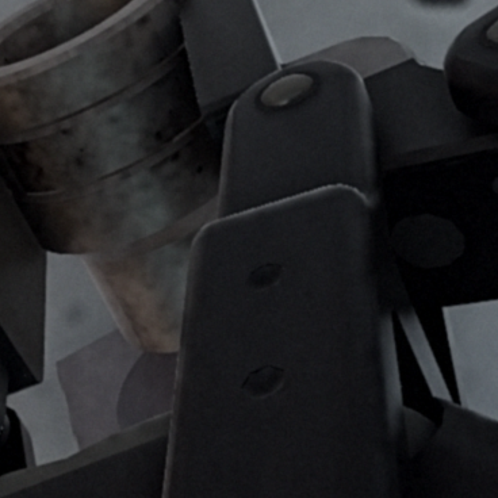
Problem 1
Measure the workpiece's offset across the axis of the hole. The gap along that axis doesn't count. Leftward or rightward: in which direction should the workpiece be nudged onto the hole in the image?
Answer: Leftward
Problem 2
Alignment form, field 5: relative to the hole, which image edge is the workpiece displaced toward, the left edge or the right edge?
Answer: Right edge
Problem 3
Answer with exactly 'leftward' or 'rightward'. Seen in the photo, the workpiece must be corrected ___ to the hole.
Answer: leftward
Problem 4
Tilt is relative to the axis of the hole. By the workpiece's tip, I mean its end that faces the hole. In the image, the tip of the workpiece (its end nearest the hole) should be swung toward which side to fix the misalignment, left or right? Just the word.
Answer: right
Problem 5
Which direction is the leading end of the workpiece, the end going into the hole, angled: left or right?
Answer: left
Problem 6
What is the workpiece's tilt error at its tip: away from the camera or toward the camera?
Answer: The tip is off by 4° toward the camera.
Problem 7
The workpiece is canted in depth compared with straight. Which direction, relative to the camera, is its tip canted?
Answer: Toward the camera
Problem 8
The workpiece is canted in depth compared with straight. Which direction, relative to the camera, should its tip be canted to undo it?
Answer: Away from the camera
